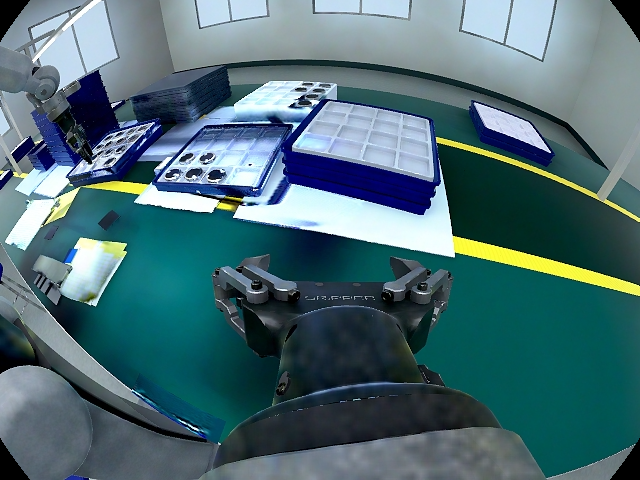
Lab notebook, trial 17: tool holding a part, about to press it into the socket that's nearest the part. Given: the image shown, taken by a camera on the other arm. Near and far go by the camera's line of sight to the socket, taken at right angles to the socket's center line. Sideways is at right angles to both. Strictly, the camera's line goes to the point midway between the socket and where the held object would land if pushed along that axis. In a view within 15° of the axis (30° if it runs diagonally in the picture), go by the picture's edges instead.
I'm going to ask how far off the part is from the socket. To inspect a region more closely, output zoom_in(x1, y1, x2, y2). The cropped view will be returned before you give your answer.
zoom_in(50, 120, 150, 220)
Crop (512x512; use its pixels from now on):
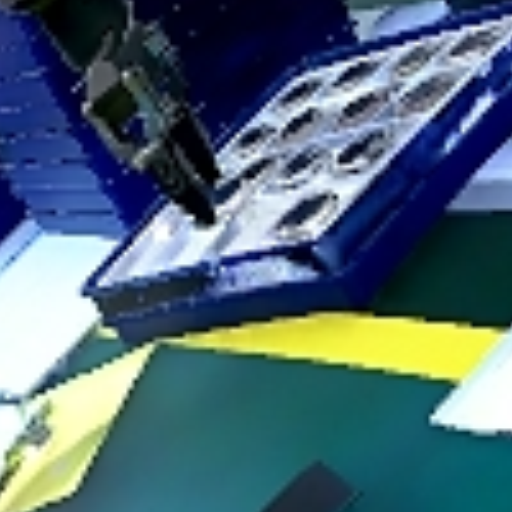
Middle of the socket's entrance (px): (247, 226)
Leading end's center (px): (222, 212)
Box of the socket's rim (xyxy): [195, 191, 301, 261]
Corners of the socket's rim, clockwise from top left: (248, 203), (301, 191), (247, 251), (195, 261)
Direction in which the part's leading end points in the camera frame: [-0.14, 0.66, 0.74]

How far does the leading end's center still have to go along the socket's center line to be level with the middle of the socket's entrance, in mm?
Unclear at this size: about 0 to 50 mm. A closer look would help.
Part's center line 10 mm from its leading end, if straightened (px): (215, 199)
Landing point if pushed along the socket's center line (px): (234, 234)
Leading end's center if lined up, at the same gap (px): (235, 204)
